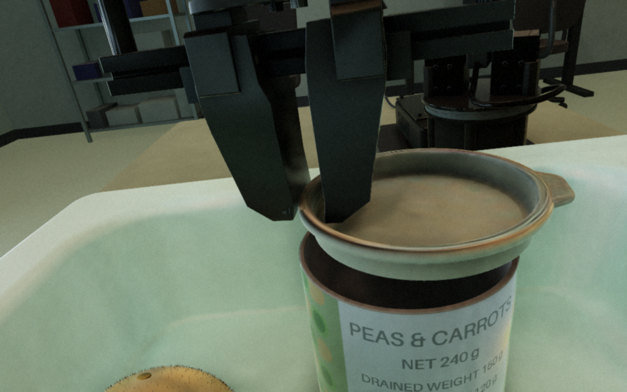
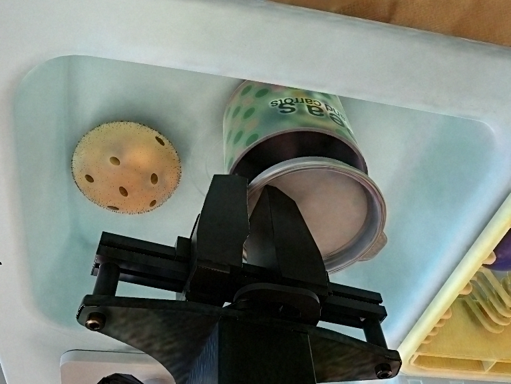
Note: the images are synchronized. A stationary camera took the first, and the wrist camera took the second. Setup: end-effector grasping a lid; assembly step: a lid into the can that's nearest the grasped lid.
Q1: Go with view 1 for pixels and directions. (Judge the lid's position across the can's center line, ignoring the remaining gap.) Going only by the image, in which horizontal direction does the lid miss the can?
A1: Rightward
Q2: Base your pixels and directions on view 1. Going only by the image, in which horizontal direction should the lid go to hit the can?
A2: Leftward
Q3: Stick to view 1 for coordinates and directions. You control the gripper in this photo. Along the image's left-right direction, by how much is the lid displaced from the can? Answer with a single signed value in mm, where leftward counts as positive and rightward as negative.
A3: -4.2 mm
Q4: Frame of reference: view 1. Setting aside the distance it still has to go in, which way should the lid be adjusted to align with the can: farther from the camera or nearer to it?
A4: Farther
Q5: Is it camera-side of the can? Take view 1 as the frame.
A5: Yes.
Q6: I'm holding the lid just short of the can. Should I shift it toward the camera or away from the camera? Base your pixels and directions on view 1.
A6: I should shift it away from the camera.
